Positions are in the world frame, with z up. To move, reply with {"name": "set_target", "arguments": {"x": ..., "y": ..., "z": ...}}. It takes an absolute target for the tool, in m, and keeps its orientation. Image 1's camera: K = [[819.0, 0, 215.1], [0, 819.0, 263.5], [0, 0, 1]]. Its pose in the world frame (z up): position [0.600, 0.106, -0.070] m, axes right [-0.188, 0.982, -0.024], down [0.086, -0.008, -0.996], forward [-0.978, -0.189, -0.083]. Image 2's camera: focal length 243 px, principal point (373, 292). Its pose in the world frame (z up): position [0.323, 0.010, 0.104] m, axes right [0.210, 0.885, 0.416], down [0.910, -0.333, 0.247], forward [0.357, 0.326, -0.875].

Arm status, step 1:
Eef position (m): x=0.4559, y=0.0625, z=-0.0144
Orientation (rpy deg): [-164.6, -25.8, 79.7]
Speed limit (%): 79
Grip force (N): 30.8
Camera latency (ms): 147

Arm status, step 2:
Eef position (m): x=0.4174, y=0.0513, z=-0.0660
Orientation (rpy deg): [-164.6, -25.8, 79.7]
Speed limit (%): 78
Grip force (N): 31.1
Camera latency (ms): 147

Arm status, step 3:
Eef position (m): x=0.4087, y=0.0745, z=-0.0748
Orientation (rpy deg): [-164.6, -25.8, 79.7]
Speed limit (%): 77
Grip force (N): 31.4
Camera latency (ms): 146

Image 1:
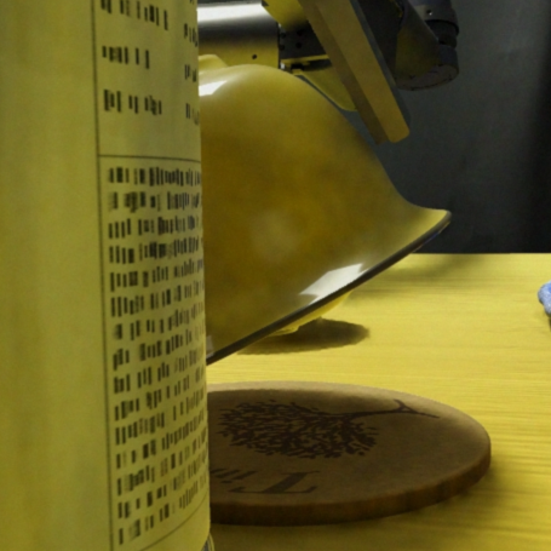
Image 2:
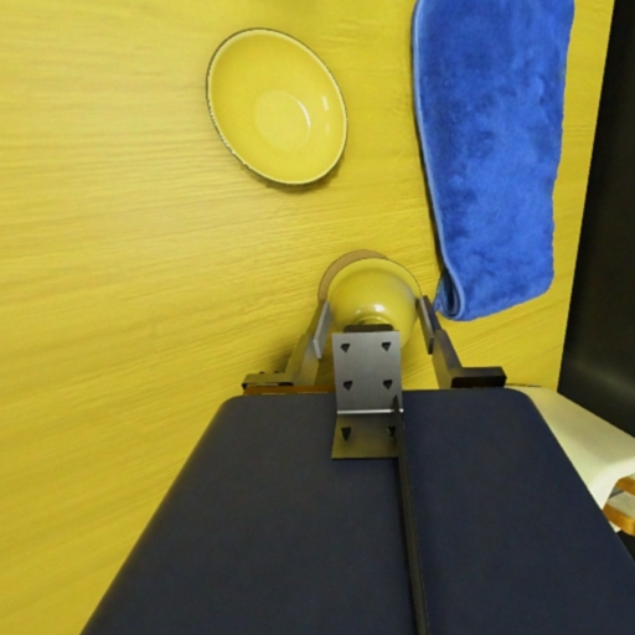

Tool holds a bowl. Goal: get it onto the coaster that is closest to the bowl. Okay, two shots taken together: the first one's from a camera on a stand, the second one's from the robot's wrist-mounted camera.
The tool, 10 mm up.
{"name": "set_target", "arguments": {"x": 0.4087, "y": 0.0745, "z": -0.0648}}
